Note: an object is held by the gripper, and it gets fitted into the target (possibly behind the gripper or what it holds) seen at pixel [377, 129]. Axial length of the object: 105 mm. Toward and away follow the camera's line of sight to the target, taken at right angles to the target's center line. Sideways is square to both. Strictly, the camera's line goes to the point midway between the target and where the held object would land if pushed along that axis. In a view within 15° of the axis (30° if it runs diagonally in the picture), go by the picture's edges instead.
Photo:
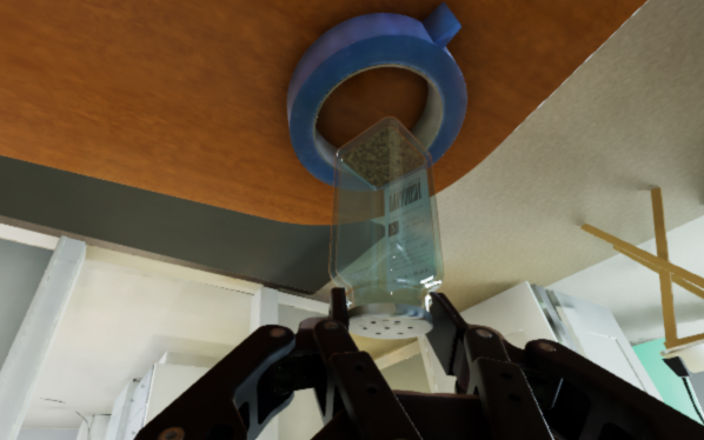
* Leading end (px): (383, 153)
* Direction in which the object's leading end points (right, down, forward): [0.06, -0.89, 0.45]
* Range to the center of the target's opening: 23.0 cm
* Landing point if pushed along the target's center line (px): (376, 130)
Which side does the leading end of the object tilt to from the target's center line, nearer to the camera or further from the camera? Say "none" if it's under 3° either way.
Nearer
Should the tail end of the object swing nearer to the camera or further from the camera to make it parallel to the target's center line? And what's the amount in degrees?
4° nearer
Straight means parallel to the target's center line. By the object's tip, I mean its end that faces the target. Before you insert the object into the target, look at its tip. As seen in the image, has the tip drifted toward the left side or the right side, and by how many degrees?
The right side, 10 degrees
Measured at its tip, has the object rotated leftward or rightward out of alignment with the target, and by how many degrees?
Rightward, 10°
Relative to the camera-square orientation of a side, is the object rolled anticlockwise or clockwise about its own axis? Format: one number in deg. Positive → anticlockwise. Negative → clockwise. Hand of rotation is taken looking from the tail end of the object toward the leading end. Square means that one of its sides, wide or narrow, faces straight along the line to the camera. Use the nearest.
36
